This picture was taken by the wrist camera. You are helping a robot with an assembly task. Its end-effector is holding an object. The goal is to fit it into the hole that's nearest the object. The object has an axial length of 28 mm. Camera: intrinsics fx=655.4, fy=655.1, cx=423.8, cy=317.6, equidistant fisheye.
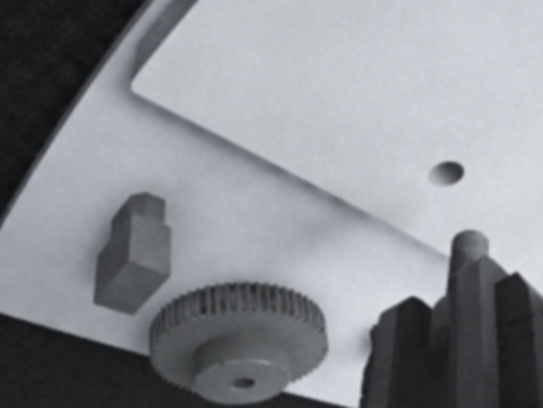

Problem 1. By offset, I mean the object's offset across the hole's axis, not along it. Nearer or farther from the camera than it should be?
nearer
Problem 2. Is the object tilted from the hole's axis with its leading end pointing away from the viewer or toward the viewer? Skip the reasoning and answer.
Away
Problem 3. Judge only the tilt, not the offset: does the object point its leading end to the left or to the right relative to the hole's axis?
Right
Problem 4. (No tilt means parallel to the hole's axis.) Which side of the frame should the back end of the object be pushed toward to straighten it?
Right
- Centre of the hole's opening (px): (445,175)
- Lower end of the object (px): (470,243)
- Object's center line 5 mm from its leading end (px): (469,259)
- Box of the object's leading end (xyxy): [452, 229, 488, 256]
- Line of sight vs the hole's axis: 49°
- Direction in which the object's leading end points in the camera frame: [0.11, -0.76, 0.64]
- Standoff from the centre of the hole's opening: 25.3 mm
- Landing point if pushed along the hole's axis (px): (444,159)
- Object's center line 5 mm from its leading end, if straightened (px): (476,261)
